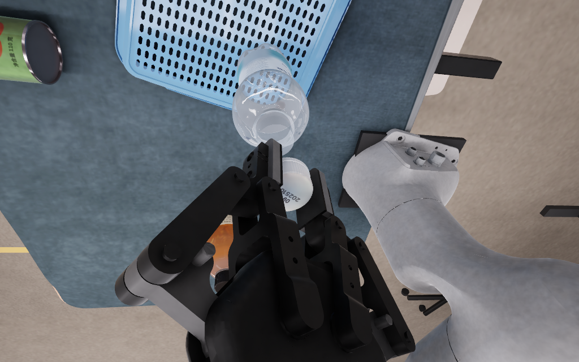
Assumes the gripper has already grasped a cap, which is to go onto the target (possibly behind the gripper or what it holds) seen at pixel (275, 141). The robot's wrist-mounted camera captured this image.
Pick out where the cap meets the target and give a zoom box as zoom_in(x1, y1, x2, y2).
zoom_in(210, 110, 320, 220)
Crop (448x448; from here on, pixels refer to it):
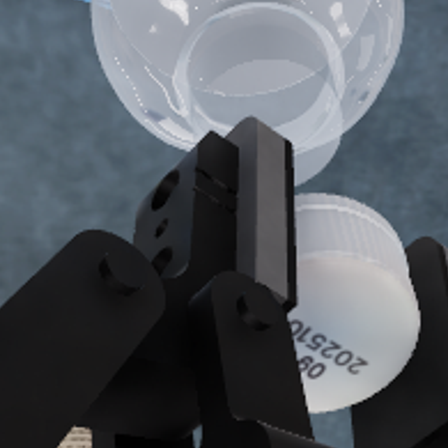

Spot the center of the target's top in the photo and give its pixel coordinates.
[267, 127]

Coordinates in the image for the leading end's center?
[306, 278]

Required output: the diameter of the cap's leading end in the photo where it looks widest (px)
201 px

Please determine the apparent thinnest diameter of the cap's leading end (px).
161 px

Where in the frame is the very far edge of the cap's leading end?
[320, 354]

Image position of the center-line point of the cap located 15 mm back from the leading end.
[321, 340]

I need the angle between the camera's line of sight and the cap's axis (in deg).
36°

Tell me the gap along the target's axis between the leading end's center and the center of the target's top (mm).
28.2 mm

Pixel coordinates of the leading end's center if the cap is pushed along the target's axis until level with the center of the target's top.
[288, 180]

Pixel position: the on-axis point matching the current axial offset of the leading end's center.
[284, 222]

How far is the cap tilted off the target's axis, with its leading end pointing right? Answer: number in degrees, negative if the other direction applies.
-2

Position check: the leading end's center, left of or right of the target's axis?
Right

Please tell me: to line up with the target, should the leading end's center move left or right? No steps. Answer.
Left

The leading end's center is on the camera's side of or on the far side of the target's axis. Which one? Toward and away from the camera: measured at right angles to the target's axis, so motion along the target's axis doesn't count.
Far side

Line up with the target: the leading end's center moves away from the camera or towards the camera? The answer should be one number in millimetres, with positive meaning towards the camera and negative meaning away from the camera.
10.8

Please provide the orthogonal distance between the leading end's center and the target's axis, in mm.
11.0 mm
